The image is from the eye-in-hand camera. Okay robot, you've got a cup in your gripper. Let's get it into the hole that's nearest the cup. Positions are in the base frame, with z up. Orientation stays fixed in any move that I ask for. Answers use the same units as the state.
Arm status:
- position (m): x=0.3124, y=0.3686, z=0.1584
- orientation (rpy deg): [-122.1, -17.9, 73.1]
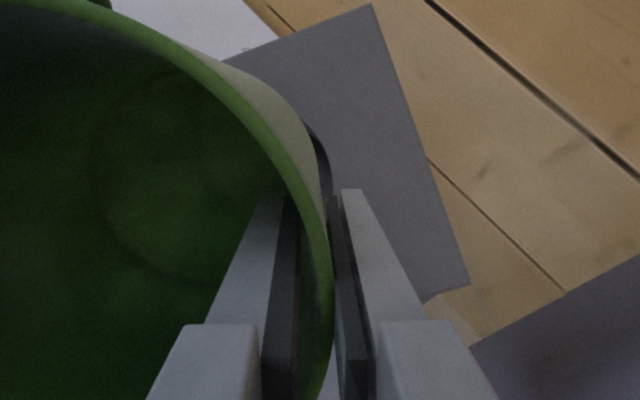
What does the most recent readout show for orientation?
[-122.1, -17.9, 73.1]

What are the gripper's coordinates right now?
x=0.3124, y=0.3686, z=0.1584

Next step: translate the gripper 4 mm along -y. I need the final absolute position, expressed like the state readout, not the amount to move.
x=0.3124, y=0.3646, z=0.1584
